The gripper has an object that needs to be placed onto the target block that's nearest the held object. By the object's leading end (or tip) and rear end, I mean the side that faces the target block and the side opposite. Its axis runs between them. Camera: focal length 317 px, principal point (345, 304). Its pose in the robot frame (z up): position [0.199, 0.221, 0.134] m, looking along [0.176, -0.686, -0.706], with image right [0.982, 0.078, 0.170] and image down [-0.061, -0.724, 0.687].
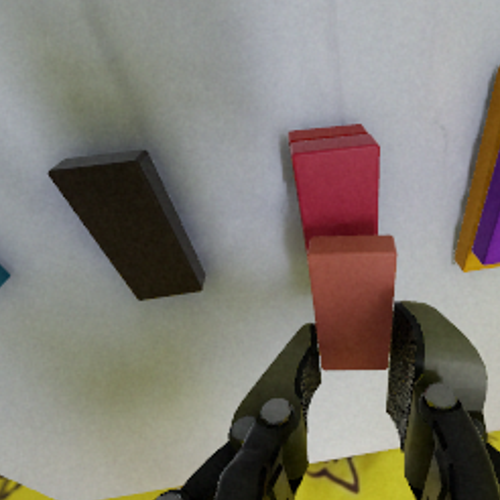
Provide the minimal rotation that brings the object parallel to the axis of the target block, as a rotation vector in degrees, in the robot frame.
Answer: [3, 11, 0]
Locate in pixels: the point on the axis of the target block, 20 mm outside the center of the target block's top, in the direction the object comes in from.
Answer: (351, 260)
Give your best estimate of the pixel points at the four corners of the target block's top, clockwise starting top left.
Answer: (290, 153), (381, 143), (378, 283), (313, 293)
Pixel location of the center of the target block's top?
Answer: (342, 230)
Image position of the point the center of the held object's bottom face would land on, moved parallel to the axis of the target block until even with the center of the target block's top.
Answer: (347, 278)
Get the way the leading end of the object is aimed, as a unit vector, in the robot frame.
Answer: [0.18, -0.06, -0.98]
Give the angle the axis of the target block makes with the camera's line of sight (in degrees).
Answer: 32 degrees
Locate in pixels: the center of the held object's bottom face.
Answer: (353, 300)
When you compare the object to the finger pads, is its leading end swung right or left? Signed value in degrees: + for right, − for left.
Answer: 0
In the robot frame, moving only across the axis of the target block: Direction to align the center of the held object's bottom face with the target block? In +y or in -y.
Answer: +y
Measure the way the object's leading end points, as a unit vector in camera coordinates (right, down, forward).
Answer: [0.01, -0.64, 0.77]
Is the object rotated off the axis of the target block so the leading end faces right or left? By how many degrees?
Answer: Right, 9 degrees
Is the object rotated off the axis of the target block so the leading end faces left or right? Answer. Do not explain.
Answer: Right
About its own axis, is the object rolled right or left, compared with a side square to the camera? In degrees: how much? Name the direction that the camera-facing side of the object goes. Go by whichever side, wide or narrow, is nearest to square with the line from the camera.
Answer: 0 degrees
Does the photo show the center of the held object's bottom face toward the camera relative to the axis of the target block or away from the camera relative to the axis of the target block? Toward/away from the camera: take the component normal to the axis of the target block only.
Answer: Away
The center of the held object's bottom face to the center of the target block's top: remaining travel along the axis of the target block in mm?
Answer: 14.7 mm
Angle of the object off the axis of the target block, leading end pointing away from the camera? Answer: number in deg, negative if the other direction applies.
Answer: +6
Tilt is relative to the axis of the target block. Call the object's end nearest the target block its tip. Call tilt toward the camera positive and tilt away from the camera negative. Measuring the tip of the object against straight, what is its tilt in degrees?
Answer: -6°
